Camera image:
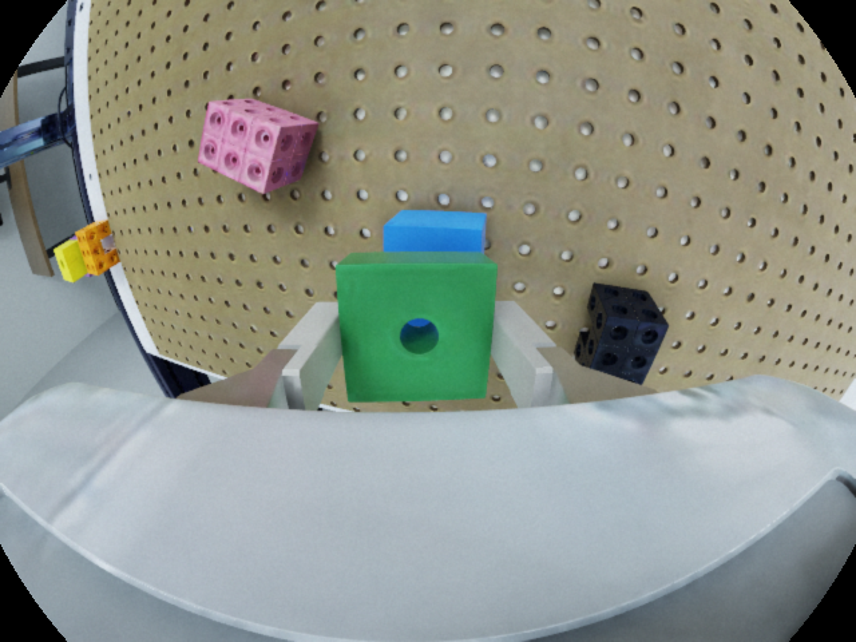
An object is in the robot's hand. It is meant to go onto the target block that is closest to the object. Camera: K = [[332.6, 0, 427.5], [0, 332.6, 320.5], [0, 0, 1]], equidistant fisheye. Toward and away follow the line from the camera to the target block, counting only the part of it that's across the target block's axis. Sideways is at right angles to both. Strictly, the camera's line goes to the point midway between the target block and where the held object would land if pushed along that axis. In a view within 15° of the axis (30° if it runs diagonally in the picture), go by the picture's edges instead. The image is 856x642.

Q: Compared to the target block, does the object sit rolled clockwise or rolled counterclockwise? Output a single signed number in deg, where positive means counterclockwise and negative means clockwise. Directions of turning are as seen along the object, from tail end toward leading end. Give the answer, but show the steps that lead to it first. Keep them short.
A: Across its leading end, its midline runs from (353, 314) to (478, 313)
Matched to the target block, that would run from (353, 314) to (478, 313)
So it's rolled about 0°
=> 0
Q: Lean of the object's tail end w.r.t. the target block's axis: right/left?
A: right
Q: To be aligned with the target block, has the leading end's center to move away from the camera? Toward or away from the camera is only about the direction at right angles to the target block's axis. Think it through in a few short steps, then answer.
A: Leading end at (416, 313), target block at (427, 281)
Gap along the axis ≈ 25.5 mm
Pushed straight on, it lands at (428, 289)
Its miss has a component of 6.8 px away from the camera
Scale that way ≈ 1.59 px/mm
Offset = 6.8 / 1.59 = 4.3 mm
=> no
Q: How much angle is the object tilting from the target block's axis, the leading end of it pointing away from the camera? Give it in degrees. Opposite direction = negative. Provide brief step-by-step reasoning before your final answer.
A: Leading end at (416, 313)
30 mm back along its center line: (416, 338)
If it were straight, that would be at (397, 352)
The difference has a component of 17.8 px toward the camera
At about 1.85 px/mm, that's 17.8 / 1.85 = 9.6 mm
Its tail end leans asin(9.6 / 30) = 19° that way, so its leading end points away from the camera
=> 19
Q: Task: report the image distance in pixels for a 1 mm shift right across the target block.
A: 1.9
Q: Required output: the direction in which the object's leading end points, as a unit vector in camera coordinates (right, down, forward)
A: [-0.04, -0.34, 0.94]
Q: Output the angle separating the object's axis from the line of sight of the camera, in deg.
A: 19
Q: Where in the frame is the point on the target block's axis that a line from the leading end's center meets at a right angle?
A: (415, 305)
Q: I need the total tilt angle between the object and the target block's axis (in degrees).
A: 21
